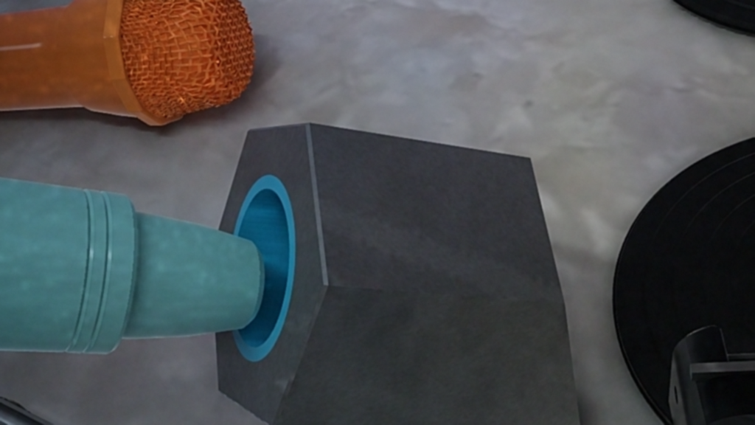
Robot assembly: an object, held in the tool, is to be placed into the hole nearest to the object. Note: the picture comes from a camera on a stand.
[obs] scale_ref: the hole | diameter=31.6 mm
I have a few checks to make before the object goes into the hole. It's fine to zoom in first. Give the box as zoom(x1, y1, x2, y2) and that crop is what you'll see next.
zoom(0, 25, 400, 425)
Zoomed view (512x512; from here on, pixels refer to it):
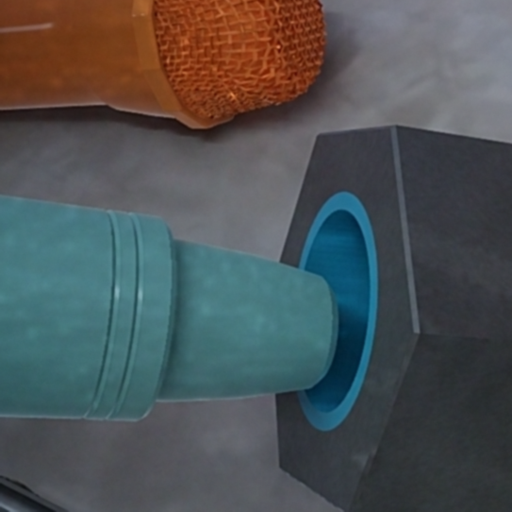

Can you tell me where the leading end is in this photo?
x=321, y=332

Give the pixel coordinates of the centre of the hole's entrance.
x=330, y=310

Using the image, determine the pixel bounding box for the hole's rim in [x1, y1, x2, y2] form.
[296, 209, 370, 412]

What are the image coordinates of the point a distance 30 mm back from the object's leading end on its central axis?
x=122, y=315

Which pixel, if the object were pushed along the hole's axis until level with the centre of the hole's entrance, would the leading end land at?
x=332, y=333

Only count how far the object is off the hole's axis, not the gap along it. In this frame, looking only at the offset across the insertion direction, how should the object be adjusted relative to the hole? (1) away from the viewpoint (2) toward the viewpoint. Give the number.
1

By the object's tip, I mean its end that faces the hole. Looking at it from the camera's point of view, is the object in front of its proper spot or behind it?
front

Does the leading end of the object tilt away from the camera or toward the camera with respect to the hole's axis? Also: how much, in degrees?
0°

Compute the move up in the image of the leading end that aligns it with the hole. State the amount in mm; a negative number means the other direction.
3.5

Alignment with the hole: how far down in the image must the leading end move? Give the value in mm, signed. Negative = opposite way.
-3.5
